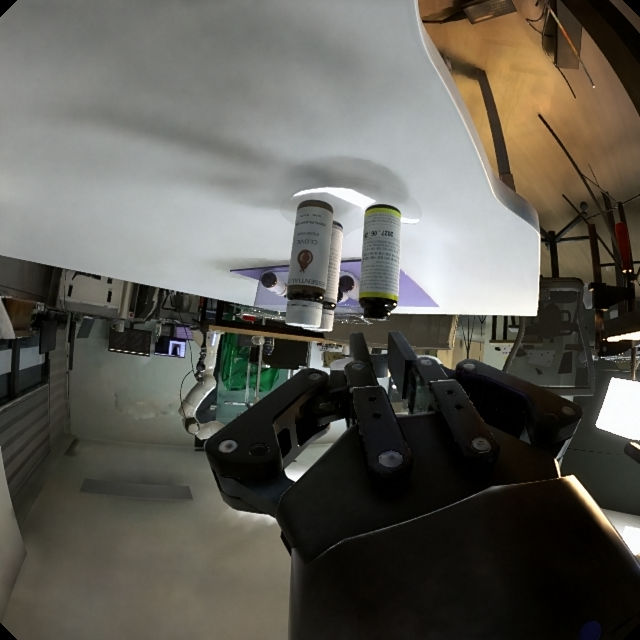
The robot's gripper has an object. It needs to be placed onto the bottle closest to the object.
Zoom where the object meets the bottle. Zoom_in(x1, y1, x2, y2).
zoom_in(320, 300, 420, 400)
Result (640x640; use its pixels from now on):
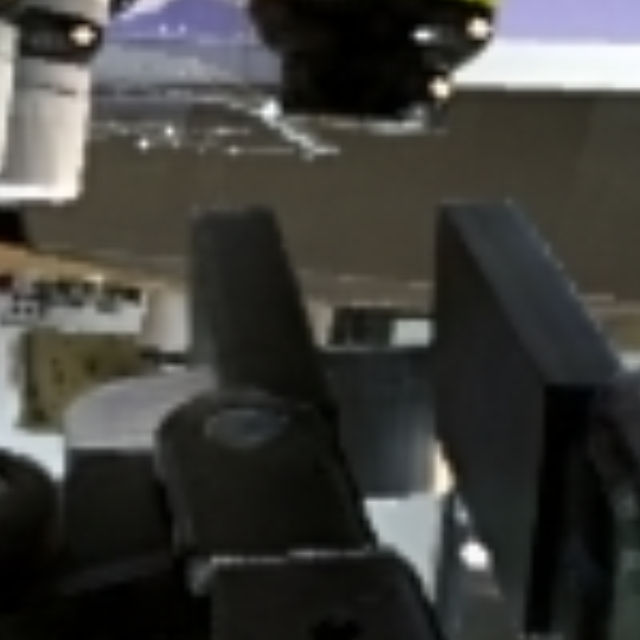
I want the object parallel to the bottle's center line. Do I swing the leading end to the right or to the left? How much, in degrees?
right, 7 degrees
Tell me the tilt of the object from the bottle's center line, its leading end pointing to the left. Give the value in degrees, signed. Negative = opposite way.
7
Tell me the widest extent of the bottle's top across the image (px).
171 px
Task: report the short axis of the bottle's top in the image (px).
18 px
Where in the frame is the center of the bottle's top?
(362, 121)
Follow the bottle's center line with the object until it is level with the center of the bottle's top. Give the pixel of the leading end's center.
(357, 123)
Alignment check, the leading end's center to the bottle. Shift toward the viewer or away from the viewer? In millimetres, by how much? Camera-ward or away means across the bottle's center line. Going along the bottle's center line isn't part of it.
Hard to tell from this view: somewhere between 6.0 mm toward and 18.0 mm away. A closer look or another angle would help.
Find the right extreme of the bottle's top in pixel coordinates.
(448, 128)
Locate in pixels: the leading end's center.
(337, 346)
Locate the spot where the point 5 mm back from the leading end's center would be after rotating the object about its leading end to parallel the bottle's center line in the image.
(332, 400)
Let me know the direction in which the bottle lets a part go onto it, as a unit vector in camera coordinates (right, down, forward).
[0.10, -0.99, 0.08]
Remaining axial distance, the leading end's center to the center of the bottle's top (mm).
21.0 mm
